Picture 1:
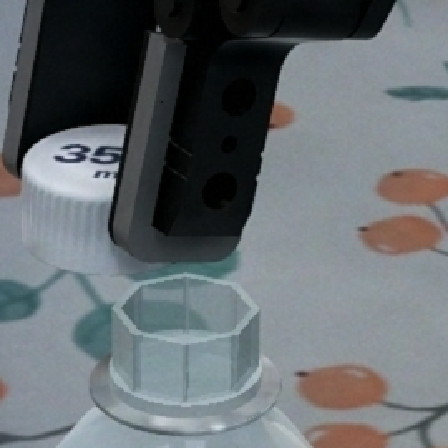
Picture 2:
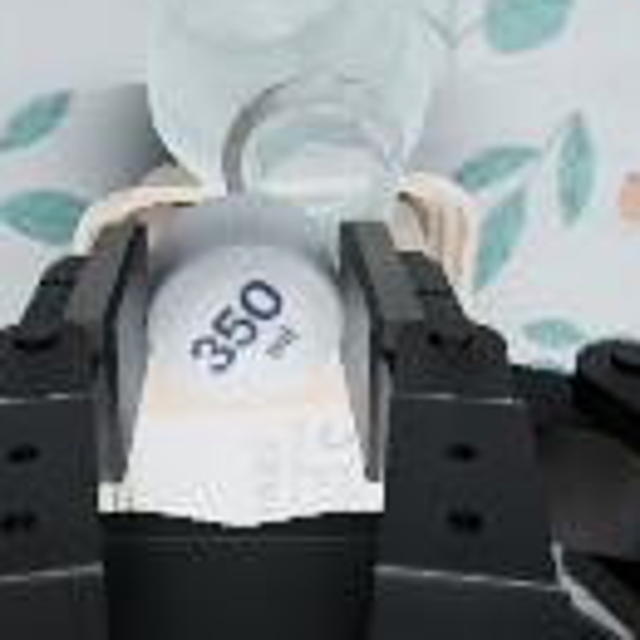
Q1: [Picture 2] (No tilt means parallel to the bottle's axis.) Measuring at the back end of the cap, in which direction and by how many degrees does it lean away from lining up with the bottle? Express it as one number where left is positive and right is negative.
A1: +2°
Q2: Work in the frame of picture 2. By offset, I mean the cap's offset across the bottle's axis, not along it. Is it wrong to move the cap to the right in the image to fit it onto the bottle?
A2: No
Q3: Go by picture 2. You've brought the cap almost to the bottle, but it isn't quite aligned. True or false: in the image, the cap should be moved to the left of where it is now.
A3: False
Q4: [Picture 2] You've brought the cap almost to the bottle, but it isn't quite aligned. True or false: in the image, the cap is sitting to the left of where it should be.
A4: True
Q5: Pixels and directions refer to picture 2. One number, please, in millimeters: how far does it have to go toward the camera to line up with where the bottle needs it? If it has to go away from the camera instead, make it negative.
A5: +3.2 mm
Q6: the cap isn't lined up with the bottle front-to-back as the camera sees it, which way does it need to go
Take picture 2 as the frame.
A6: forward, toward the camera
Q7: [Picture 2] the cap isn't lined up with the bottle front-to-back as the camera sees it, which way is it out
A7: back, away from the camera
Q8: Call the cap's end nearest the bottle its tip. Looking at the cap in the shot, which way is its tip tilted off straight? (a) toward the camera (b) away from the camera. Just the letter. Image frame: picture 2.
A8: b
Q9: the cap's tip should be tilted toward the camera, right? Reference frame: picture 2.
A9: yes
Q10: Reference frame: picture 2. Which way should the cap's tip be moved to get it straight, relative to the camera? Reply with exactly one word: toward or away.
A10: toward
